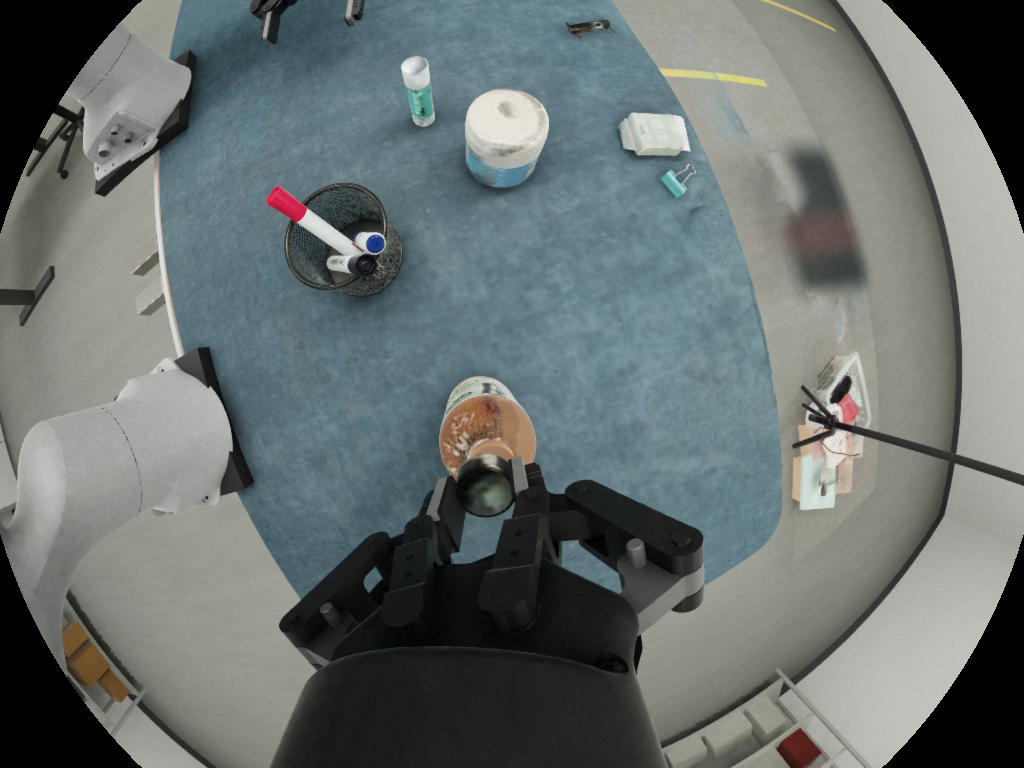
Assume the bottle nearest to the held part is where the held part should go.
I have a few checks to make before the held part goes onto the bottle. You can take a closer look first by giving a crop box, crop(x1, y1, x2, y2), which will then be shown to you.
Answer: crop(430, 400, 550, 520)
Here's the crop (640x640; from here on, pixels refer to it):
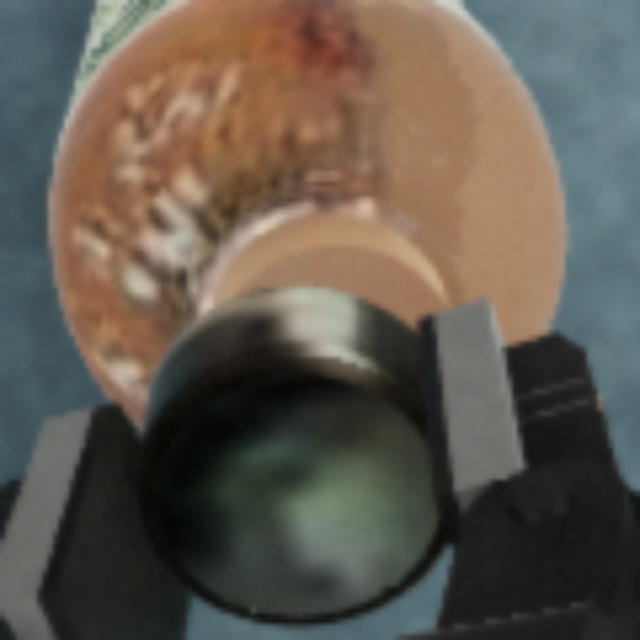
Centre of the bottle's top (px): (334, 368)
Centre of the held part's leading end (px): (300, 422)
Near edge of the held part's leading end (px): (274, 284)
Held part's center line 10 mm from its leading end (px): (301, 477)
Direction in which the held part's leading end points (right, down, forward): [-0.07, -0.26, 0.96]
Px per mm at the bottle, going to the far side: 9.2
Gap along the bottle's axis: 11.5 mm
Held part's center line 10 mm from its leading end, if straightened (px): (306, 463)
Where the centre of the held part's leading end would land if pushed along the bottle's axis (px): (294, 381)
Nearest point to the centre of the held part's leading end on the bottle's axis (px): (343, 409)
